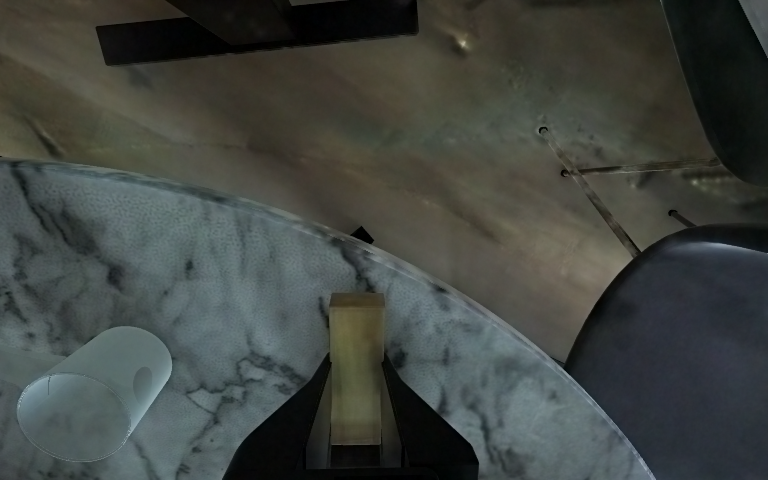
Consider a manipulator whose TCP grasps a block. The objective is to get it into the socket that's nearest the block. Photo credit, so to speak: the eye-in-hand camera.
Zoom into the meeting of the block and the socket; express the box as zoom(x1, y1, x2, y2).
zoom(200, 190, 490, 480)
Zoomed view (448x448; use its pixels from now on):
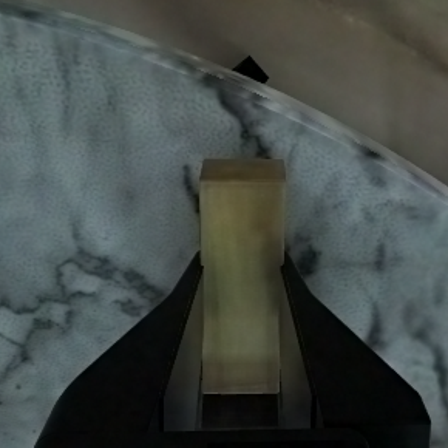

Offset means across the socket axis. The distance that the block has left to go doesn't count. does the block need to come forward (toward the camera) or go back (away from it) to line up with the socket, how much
forward, 6 mm

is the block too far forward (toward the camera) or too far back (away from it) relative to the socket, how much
too far back, 6 mm

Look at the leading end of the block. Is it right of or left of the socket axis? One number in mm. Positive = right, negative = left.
1

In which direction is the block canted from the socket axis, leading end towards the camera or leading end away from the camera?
Towards

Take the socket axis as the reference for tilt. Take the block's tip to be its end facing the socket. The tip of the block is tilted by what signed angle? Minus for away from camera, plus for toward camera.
+22°

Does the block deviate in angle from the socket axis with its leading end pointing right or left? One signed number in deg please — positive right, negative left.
-1

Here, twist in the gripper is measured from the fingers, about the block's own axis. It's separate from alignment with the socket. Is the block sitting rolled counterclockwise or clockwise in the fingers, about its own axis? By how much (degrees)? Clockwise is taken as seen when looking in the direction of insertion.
1 deg clockwise

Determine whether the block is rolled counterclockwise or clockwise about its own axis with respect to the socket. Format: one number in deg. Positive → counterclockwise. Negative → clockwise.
-1

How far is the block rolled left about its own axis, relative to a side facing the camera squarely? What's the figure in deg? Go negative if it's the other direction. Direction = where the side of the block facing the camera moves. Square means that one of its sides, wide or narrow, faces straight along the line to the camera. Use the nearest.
1
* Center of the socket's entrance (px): (239, 402)
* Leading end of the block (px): (241, 377)
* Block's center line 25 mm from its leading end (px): (242, 313)
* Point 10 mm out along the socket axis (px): (239, 388)
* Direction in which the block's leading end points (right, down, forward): [-0.03, 0.95, 0.30]
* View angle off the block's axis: 46 deg
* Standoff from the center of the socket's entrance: 4 mm
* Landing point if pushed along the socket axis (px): (241, 383)
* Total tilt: 22 deg
